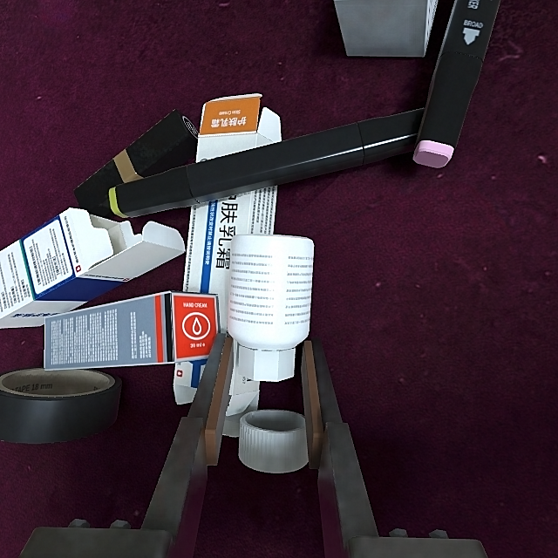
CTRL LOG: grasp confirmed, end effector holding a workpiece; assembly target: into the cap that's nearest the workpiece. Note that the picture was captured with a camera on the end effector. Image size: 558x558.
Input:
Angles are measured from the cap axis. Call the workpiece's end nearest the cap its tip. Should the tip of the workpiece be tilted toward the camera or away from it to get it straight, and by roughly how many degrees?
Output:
Toward the camera, 7°
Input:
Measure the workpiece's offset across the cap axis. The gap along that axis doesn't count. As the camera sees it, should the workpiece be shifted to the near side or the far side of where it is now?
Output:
the far side
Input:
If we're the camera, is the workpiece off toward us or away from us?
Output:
toward us
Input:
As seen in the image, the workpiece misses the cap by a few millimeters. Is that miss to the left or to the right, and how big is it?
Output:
To the left, 4.8 mm
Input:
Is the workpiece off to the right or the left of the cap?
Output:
It's off to the left.
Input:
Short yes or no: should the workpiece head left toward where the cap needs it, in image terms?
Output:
No
